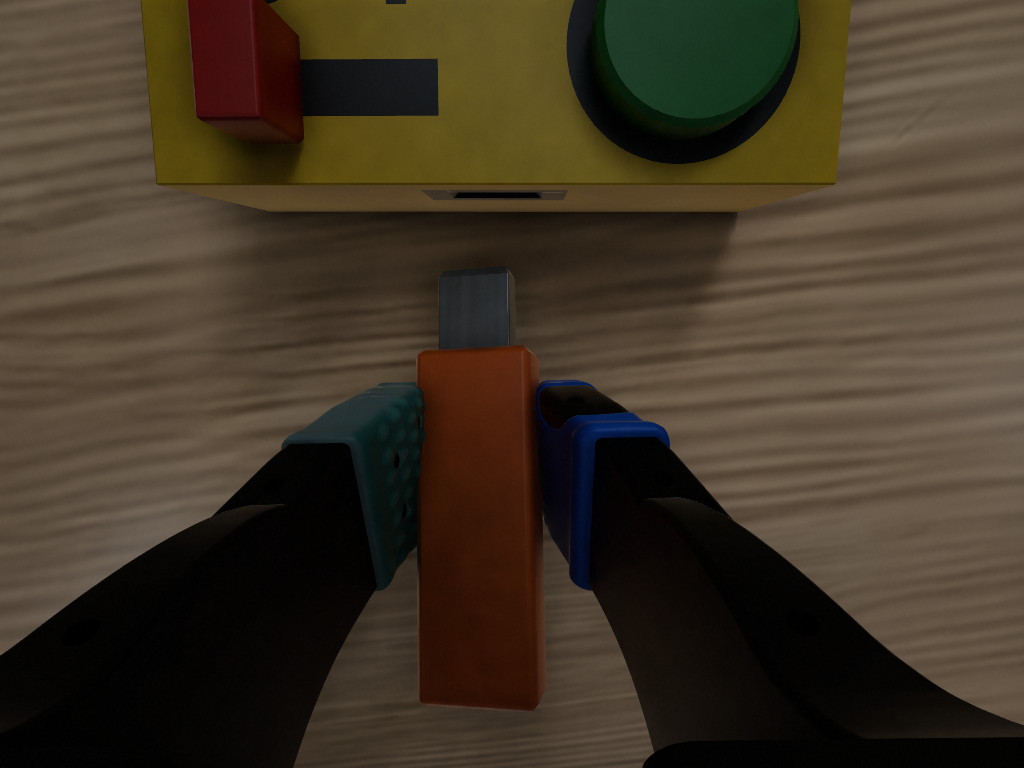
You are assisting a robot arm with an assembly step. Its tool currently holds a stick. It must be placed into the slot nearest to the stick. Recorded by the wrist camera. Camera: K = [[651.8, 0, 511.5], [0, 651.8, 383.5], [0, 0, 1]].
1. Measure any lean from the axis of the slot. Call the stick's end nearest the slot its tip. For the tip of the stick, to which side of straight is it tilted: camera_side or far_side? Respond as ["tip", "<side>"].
["tip", "far_side"]
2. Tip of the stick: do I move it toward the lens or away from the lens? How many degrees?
Toward the lens, 15°
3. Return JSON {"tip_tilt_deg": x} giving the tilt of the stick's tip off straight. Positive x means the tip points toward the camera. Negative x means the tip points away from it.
{"tip_tilt_deg": -15}
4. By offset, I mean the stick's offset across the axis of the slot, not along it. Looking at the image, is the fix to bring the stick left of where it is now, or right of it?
The fix is to bring it right.
